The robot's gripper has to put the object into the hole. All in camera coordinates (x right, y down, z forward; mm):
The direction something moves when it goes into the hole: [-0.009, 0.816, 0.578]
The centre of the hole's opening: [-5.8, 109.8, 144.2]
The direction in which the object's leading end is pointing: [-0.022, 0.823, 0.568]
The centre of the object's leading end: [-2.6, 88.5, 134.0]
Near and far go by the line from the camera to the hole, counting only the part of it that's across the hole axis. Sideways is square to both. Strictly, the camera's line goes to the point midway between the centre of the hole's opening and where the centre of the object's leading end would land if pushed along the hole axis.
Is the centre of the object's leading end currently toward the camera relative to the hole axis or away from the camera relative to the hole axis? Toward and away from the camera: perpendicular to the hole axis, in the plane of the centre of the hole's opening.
Away

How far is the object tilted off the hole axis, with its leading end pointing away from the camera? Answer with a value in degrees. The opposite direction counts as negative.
-1

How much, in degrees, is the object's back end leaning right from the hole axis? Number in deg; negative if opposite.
+1

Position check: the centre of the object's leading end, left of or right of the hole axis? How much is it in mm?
Right, 3.1 mm
